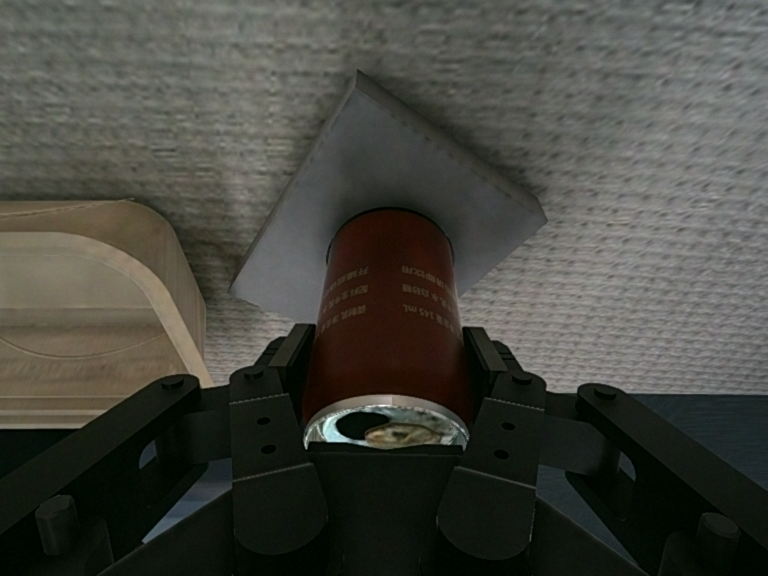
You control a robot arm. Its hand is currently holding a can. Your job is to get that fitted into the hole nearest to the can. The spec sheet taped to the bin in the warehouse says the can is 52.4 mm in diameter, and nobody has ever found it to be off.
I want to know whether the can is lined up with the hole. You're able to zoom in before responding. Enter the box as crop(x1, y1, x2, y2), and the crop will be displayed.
crop(170, 80, 570, 480)
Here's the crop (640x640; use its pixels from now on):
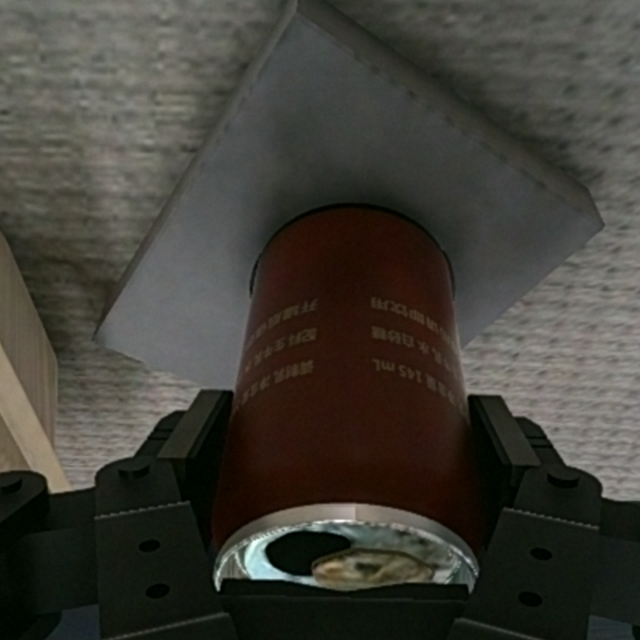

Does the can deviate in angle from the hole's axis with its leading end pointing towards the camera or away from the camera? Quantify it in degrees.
Away, 1°

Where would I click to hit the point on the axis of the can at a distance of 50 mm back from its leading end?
(349, 427)

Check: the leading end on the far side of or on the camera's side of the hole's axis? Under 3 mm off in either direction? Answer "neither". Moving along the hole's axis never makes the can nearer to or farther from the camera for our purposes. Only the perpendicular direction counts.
Camera's side

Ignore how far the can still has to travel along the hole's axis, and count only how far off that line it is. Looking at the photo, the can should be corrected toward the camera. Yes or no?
No

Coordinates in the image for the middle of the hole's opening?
(352, 295)

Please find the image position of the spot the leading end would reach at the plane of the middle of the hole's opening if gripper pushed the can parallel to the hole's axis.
(352, 280)

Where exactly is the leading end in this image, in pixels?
(352, 282)

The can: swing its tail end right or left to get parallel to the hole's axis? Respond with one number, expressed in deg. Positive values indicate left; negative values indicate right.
-1

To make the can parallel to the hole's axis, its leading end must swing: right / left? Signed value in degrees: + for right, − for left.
-1

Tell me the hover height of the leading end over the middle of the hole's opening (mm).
1.2 mm
